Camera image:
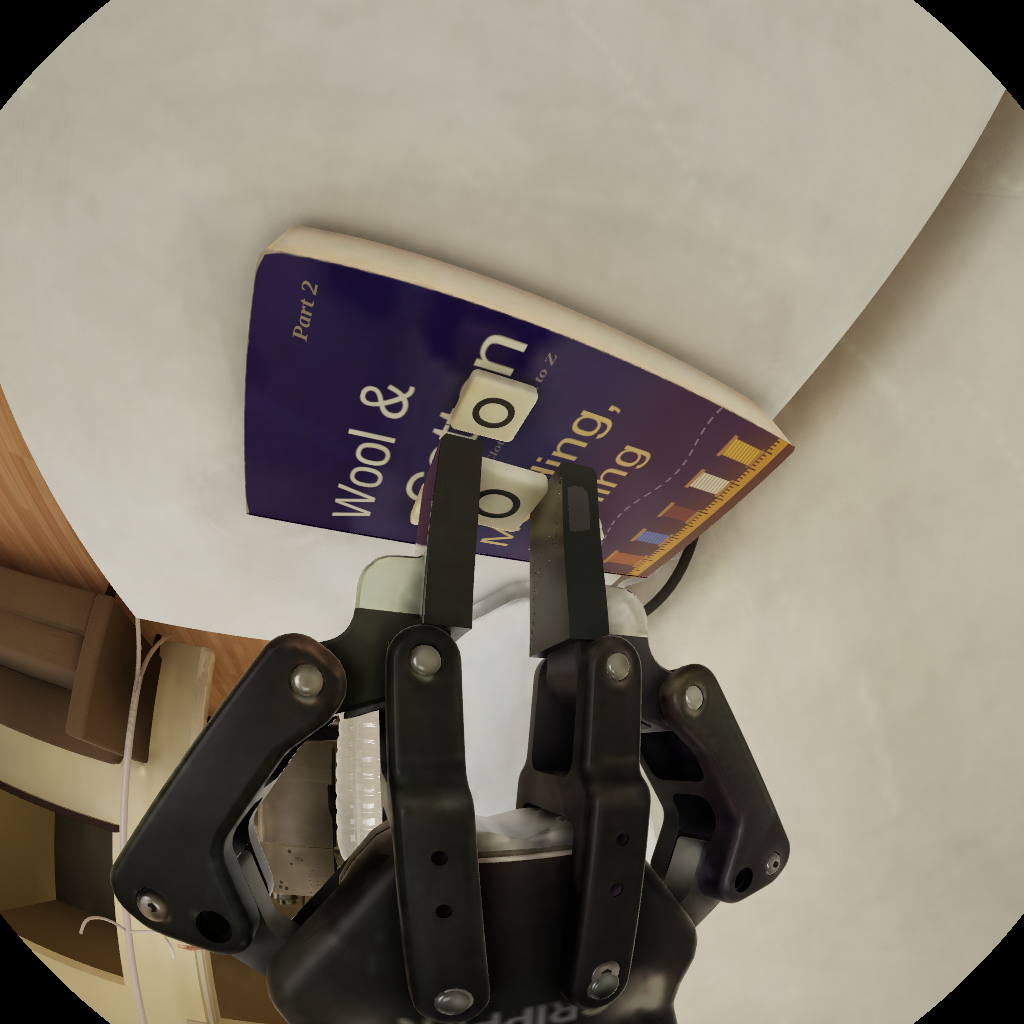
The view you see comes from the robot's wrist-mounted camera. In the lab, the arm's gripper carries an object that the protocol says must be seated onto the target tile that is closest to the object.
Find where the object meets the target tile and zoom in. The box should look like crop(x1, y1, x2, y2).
crop(330, 330, 570, 570)
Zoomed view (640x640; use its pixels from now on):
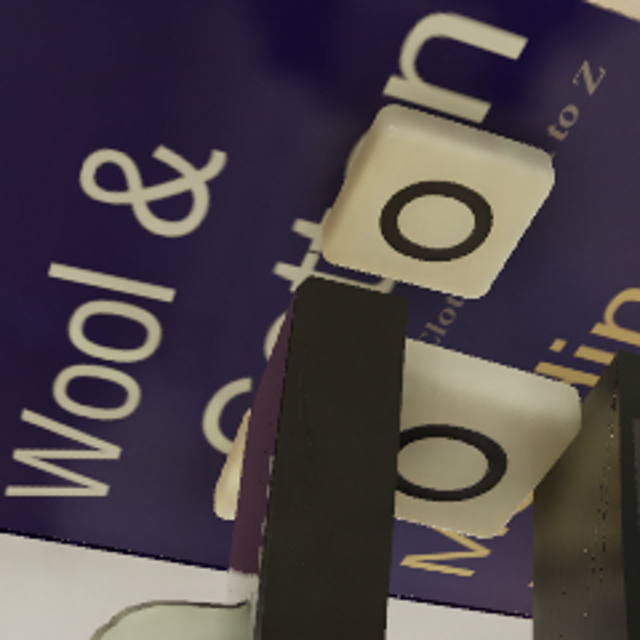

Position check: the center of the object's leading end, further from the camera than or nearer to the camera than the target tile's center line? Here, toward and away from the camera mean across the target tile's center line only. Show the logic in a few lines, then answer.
Leading end at [441, 426], target tile at [437, 221]
Gap along the axis ≈ 25.3 mm
Pushed straight on, it lands at [420, 241]
Its miss has a component of 18.1 px further from the camera
Scale that way ≈ 7.26 px/mm
Offset = 18.1 / 7.26 = 2.5 mm
Answer: Further

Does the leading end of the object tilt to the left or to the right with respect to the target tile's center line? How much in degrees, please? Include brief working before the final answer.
Leading end at [441, 426]
10 mm back along its center line: [443, 516]
If it were straight, that would be at [451, 516]
The difference has a component of 8.2 px to the left
At about 11.78 px/mm, that's 8.2 / 11.78 = 0.7 mm
Its tail end leans asin(0.7 / 10) = 4° that way, so its leading end points to the right
Answer: 4° right

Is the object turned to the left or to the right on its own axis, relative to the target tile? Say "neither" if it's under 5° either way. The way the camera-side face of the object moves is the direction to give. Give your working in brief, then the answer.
Across its leading end, its midline runs from [340, 400] to [536, 452]
Matched to the target tile, that would run from [340, 399] to [536, 452]
So it's rolled about 0°
Answer: neither

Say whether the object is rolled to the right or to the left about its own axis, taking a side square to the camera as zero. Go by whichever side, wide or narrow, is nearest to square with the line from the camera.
Right

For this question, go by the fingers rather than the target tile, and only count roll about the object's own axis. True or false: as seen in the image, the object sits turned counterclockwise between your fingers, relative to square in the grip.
False

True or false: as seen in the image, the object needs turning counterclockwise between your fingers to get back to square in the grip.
True
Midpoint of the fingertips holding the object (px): [471, 388]
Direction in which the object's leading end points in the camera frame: [-0.04, -0.79, 0.61]
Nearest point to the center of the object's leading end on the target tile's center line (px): [461, 406]
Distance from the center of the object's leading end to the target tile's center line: 3.2 mm
